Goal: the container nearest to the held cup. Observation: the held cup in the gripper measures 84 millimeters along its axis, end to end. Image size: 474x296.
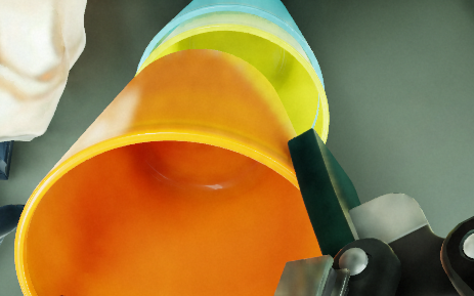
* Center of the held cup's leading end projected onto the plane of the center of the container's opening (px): (207, 100)
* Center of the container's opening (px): (226, 125)

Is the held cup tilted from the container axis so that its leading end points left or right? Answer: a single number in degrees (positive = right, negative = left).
-1

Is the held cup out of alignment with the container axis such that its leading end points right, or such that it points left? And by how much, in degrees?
Left, 1°

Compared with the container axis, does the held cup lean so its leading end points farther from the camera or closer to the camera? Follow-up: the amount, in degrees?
Farther, 1°
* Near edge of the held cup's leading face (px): (214, 52)
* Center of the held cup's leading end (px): (202, 123)
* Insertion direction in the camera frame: [0.07, -0.55, 0.83]

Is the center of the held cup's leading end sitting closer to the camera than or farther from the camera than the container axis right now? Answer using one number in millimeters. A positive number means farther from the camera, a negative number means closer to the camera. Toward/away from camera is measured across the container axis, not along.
-9

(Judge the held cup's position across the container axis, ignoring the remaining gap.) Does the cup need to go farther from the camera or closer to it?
Farther from the camera, by 9 mm.
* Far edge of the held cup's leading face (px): (193, 186)
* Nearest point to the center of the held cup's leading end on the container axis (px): (223, 150)
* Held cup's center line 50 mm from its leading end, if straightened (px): (186, 202)
